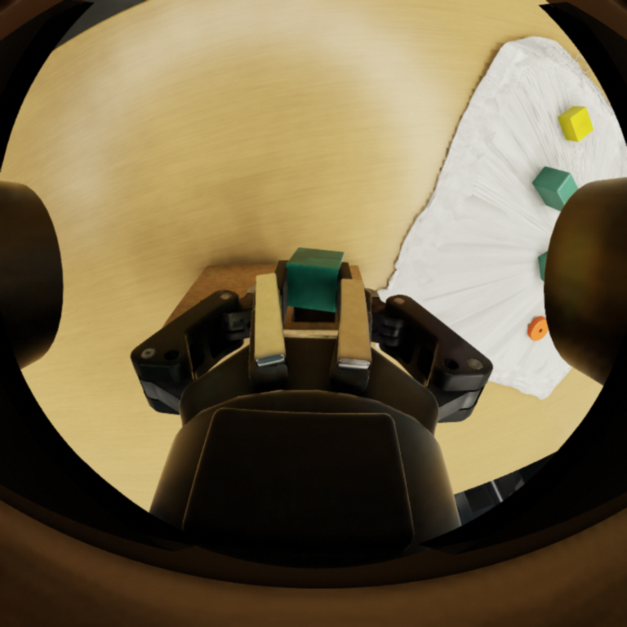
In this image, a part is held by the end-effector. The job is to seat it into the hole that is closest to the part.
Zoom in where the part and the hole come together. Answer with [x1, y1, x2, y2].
[250, 240, 400, 390]
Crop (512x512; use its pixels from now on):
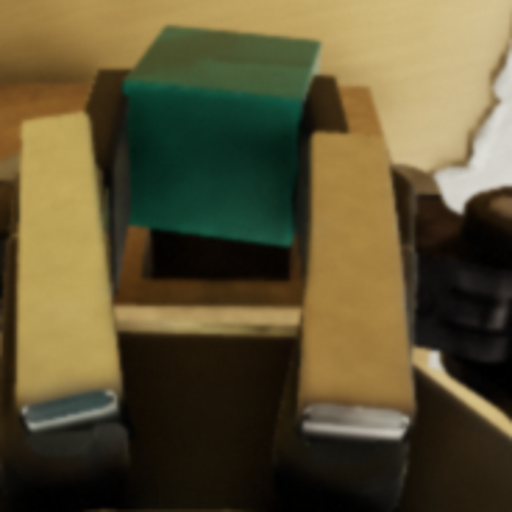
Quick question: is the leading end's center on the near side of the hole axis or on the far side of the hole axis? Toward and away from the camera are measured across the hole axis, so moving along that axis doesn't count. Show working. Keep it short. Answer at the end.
Leading end at (222, 199), hole at (220, 241)
Gap along the axis ≈ 16.4 mm
Pushed straight in, it lands at (221, 275)
Its miss has a component of 34.0 px to the near side
Scale that way ≈ 2.69 px/mm
Offset = 34.0 / 2.69 = 12.6 mm
So: near side
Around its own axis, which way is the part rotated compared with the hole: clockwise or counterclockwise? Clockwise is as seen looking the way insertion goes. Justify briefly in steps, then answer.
Across its leading end, its midline runs from (145, 189) to (302, 209)
Matched to the hole, that would run from (142, 197) to (302, 201)
So it's rolled about 12° clockwise
So: clockwise
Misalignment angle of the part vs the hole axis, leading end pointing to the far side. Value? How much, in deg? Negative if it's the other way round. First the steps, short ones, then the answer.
If it were straight, the part would be seen about 62° from end-on
It's seen about 60° from end-on
Its rear end leans 62 - 60 = 2° to the near side, so its leading end points to the far side
So: 2
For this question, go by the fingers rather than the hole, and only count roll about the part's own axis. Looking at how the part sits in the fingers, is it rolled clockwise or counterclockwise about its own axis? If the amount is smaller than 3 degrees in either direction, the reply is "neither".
clockwise
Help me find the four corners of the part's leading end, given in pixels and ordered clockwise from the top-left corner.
(164, 156), (312, 174), (290, 248), (124, 226)
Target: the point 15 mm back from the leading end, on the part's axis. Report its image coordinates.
(225, 124)
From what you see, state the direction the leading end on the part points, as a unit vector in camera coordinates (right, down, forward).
[-0.02, 0.84, 0.53]
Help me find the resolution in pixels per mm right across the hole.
5.0
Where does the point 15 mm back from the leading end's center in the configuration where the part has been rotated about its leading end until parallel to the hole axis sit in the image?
(223, 123)
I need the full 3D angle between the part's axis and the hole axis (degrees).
2
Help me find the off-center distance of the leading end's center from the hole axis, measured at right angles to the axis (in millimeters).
12.6
